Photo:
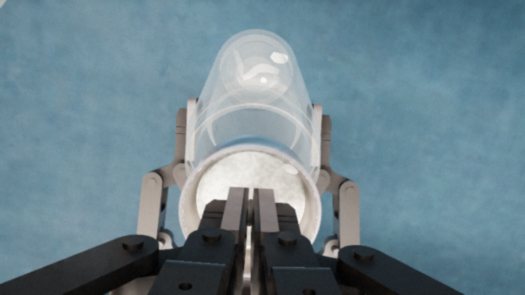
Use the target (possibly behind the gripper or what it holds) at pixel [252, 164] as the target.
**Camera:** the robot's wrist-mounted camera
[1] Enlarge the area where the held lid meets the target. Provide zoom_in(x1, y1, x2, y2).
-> zoom_in(160, 70, 380, 290)
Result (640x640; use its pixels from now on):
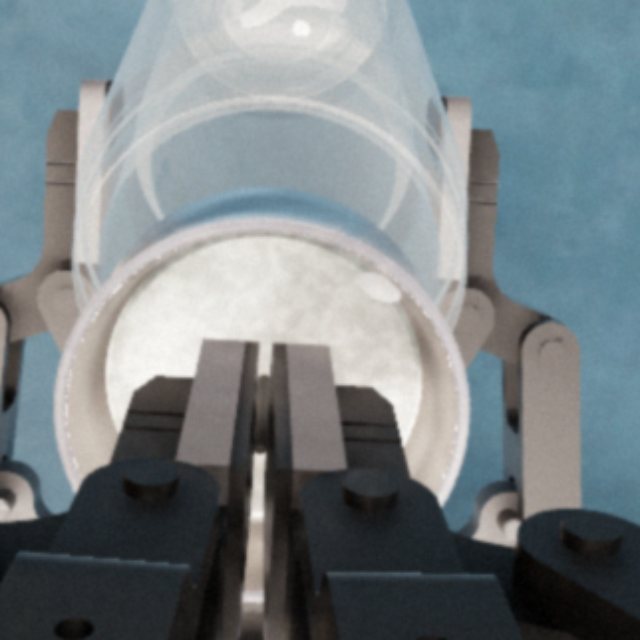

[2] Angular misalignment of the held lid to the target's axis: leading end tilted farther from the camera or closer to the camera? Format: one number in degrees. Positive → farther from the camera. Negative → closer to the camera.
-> 8

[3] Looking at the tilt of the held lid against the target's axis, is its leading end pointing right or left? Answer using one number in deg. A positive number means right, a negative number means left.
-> 0

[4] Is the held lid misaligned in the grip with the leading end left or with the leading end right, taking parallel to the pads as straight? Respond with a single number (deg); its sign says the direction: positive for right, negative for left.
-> 0

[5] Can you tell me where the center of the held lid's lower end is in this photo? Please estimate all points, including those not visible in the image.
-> (265, 353)

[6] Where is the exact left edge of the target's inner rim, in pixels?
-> (94, 268)

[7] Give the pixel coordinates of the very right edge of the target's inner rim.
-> (444, 281)

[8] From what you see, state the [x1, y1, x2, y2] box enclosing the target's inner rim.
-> [95, 109, 444, 423]

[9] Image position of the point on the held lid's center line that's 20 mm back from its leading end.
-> (262, 413)

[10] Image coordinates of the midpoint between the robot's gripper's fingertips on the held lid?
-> (261, 441)

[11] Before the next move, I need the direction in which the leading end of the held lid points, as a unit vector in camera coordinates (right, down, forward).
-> [0.00, -0.27, 0.96]

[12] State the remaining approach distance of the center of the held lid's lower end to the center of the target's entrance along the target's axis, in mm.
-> 25 mm

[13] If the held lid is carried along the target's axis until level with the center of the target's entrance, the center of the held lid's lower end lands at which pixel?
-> (268, 273)

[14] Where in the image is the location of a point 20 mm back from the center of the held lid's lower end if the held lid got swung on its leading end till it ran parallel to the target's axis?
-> (262, 433)

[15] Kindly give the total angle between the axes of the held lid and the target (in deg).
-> 8
